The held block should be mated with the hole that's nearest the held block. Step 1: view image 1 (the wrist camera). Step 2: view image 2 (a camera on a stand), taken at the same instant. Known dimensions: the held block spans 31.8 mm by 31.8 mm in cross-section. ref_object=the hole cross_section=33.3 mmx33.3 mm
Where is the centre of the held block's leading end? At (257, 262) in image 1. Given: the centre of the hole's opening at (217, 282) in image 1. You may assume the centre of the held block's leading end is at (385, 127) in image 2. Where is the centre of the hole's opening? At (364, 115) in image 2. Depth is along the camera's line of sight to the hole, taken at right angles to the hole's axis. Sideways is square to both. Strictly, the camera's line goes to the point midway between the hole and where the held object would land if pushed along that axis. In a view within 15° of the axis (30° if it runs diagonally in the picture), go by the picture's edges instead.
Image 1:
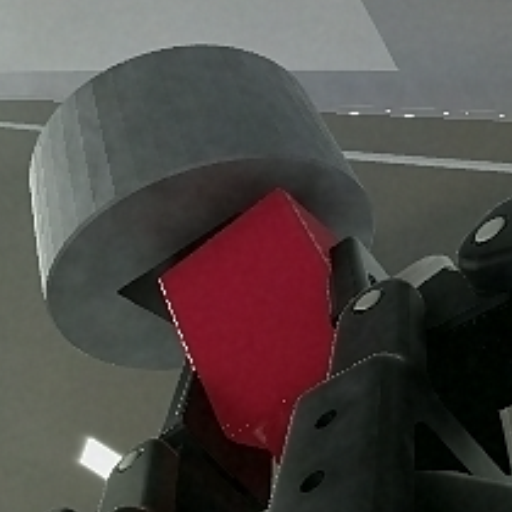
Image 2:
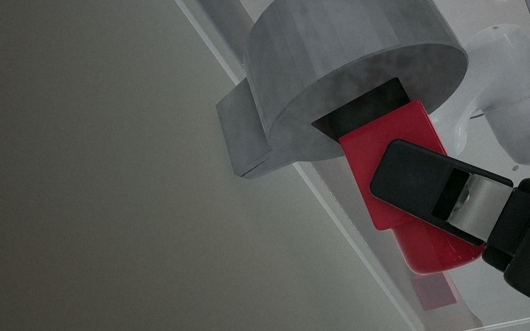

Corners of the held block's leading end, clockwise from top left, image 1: (155, 279), (279, 185), (346, 245), (239, 324)
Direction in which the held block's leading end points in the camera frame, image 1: [-0.40, -0.61, 0.68]
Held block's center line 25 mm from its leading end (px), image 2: (412, 184)
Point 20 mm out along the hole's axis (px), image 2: (385, 161)
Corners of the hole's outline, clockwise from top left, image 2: (309, 123), (397, 75), (414, 108), (340, 144)
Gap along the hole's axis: 4.0 mm
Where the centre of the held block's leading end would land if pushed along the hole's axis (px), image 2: (381, 119)
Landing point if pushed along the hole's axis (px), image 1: (251, 248)
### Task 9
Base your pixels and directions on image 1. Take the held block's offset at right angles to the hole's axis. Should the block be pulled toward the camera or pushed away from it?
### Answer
pushed
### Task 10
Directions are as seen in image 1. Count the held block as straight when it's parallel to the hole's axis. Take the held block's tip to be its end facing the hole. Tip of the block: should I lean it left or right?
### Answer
Right.
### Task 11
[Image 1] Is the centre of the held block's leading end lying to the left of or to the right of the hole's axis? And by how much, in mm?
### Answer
9.6 mm right
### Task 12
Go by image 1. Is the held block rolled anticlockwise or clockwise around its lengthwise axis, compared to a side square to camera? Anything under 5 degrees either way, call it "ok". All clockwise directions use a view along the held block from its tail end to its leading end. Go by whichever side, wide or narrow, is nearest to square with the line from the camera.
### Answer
Anticlockwise
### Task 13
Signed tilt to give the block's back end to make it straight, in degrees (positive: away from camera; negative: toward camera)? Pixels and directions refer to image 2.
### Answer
-4°
